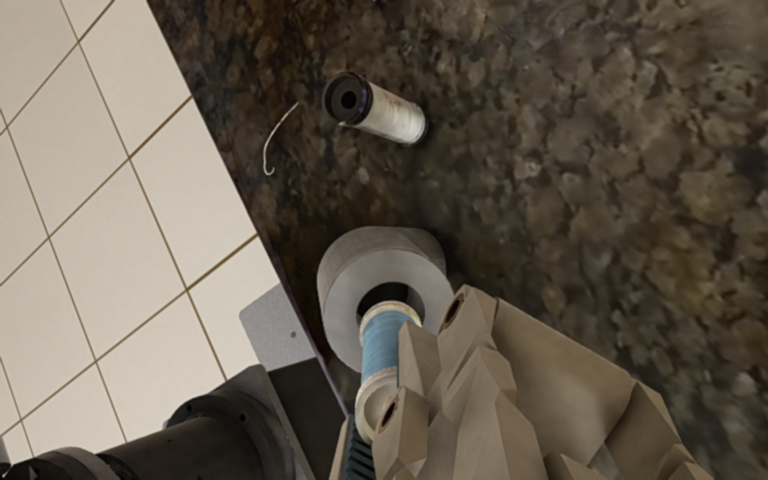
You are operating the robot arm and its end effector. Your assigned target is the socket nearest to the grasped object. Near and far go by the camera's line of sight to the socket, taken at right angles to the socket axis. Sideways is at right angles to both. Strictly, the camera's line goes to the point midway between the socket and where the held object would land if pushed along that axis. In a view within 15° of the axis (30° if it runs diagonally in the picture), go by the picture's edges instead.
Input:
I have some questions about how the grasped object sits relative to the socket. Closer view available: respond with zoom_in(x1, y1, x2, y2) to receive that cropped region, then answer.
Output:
zoom_in(320, 250, 490, 420)
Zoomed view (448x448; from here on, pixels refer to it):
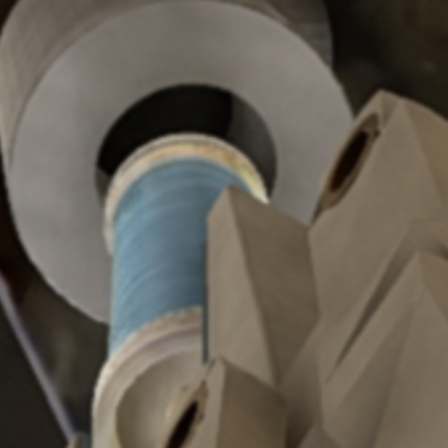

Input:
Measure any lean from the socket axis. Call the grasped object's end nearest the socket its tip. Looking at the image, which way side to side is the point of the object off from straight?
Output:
Right

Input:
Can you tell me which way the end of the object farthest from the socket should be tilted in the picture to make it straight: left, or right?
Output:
Right

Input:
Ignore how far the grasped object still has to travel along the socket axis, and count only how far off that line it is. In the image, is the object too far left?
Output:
Yes

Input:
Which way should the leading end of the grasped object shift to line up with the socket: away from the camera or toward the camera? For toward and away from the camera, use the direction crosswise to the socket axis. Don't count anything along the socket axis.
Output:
Toward

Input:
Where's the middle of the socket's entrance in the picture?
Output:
[186, 170]

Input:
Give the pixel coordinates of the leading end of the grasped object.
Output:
[186, 208]

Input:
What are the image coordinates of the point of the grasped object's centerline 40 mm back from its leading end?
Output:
[197, 340]

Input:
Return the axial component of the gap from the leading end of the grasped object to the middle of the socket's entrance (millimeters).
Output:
1.5 mm

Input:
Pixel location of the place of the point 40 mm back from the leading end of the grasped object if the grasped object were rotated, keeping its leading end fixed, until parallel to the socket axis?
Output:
[250, 336]

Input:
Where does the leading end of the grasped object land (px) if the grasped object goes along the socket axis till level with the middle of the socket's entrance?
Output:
[184, 204]
